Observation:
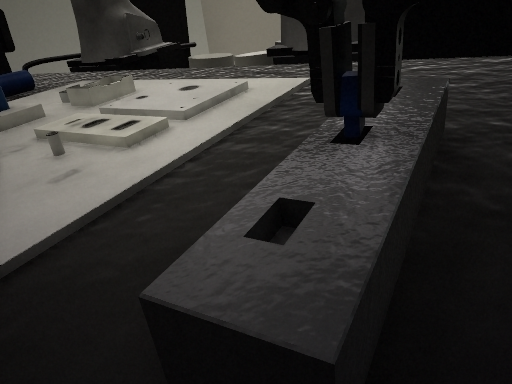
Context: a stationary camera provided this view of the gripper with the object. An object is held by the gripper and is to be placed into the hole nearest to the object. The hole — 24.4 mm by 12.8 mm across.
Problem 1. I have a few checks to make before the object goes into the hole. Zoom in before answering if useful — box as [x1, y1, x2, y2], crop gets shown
[290, 40, 420, 170]
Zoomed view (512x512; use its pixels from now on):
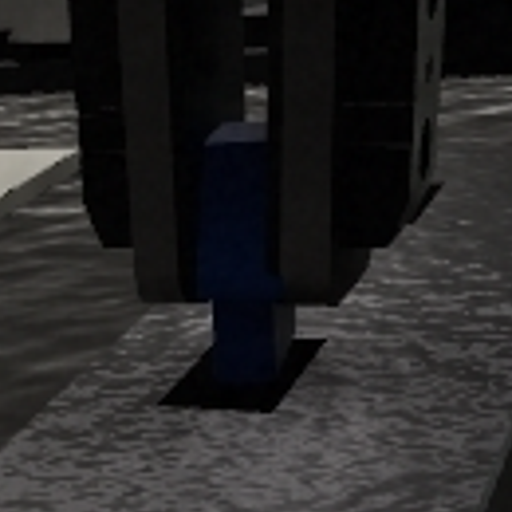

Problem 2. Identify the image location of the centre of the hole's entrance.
(244, 371)

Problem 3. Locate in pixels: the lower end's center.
(257, 356)

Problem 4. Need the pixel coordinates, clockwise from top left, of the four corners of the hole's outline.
(220, 334), (327, 339), (271, 413), (155, 405)

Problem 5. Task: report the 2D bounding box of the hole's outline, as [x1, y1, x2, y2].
[155, 334, 327, 413]

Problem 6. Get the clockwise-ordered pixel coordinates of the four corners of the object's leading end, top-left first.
(241, 330), (296, 329), (274, 384), (214, 384)

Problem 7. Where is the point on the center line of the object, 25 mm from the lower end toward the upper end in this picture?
(252, 135)

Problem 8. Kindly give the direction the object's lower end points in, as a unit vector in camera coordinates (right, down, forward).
[0.14, 0.88, 0.46]

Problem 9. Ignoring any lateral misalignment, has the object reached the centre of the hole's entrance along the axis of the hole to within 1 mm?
Yes

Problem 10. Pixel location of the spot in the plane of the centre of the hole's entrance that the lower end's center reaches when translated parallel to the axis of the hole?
(257, 360)

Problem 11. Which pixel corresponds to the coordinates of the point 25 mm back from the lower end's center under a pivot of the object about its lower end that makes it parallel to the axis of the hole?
(256, 135)

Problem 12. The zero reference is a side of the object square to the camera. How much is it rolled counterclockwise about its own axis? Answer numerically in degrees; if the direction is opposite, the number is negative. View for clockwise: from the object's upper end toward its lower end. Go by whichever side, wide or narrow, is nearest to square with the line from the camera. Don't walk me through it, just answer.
-9

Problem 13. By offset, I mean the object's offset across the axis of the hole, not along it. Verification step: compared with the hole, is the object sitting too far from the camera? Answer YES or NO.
YES

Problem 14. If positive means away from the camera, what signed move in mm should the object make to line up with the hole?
-3.4 mm

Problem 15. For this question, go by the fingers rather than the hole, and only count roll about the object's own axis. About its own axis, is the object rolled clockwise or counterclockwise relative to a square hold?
Counterclockwise

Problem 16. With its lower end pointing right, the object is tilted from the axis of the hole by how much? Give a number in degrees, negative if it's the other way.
+1

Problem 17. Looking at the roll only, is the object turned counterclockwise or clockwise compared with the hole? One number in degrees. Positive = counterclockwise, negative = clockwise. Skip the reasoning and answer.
+7

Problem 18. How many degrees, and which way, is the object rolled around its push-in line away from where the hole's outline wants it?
7° counterclockwise.
